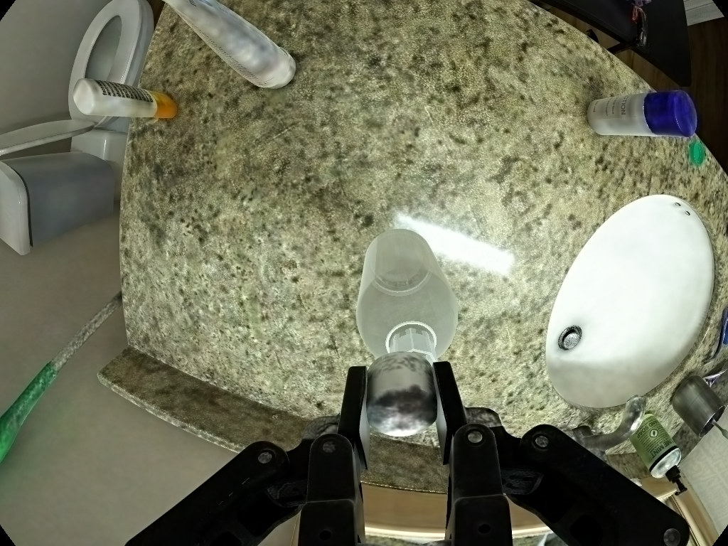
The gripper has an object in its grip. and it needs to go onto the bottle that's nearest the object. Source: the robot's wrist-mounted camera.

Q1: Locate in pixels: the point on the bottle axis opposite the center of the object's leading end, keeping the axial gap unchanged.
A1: (417, 389)
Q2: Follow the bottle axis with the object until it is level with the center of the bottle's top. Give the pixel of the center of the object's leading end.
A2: (399, 357)
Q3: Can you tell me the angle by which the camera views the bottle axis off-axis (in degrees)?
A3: 38.8 deg
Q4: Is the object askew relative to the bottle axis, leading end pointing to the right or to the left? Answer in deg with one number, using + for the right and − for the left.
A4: 0.1
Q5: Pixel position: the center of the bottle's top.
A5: (414, 368)
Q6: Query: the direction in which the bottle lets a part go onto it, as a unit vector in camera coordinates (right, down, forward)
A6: [0.06, -0.35, 0.93]
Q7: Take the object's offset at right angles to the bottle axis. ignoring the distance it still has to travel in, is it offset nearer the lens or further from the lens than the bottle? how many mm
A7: nearer the lens, 7.7 mm
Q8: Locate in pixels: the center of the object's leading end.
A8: (400, 377)
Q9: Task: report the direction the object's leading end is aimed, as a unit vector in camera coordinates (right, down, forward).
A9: [0.06, -0.37, 0.93]
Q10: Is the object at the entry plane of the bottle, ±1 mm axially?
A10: No
